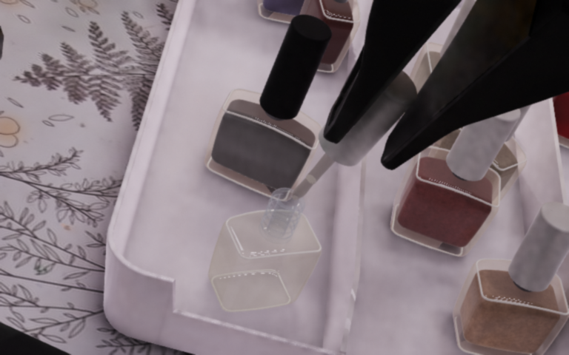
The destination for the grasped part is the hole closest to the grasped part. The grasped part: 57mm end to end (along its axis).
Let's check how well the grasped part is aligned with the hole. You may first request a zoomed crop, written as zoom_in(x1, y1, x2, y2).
zoom_in(250, 110, 370, 230)
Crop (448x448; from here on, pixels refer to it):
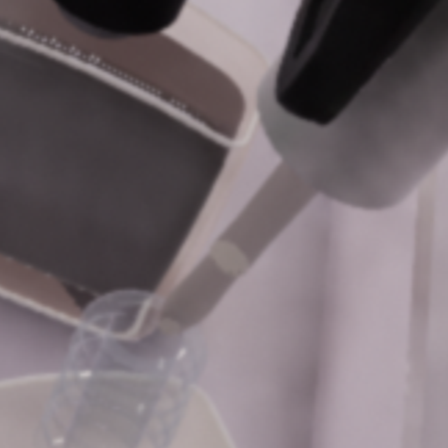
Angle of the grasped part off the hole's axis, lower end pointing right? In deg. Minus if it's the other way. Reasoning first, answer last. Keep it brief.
Lower end at (169,327)
30 mm back along its center line: (356,112)
If it were straight, that would be at (277,69)
The difference has a component of 89.4 px right
At about 12.42 px/mm, that's 89.4 / 12.42 = 7.2 mm
Its tail end leans asin(7.2 / 30) = 14° that way, so its lower end points left
=> -14
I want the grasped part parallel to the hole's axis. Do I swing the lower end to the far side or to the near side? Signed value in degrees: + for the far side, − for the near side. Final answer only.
0
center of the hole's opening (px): (147,332)
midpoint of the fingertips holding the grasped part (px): (433,28)
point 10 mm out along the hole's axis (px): (181,250)
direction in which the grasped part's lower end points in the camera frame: [-0.50, 0.59, 0.64]
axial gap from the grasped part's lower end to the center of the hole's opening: 1.7 mm
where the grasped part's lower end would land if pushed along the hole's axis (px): (163,340)
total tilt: 14°
